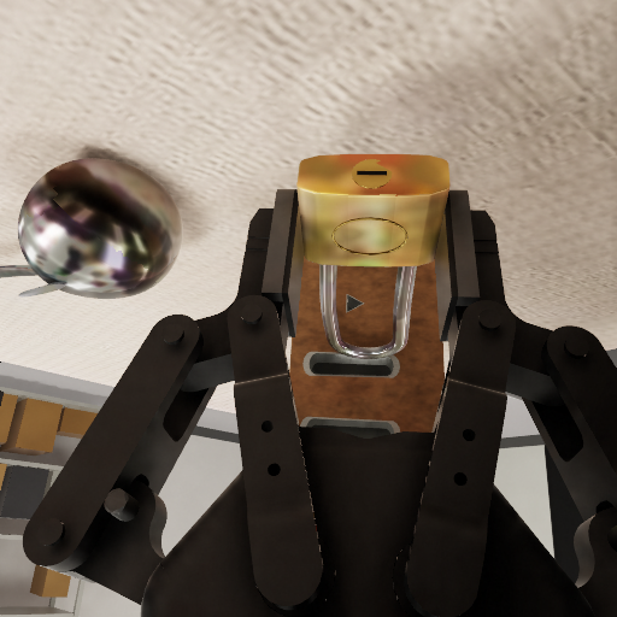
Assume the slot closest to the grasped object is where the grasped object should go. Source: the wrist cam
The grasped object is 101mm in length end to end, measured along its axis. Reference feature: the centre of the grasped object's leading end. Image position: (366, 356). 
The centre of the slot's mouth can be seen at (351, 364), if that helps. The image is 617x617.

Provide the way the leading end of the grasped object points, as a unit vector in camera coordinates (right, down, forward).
[0.07, 0.54, 0.84]
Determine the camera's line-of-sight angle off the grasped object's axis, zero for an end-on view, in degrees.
28
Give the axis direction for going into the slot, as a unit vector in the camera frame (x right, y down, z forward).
[0.08, 0.38, 0.92]
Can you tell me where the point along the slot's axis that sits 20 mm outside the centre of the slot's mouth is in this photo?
(350, 349)
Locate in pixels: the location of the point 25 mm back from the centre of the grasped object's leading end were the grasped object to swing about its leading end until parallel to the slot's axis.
(367, 335)
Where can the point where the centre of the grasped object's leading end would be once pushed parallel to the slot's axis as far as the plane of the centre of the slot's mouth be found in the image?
(366, 365)
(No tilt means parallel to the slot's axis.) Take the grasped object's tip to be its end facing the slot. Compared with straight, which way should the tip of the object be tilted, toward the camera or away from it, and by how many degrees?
Away from the camera, 10°
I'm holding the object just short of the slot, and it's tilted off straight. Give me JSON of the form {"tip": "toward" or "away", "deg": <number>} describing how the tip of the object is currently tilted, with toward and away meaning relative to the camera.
{"tip": "toward", "deg": 10}
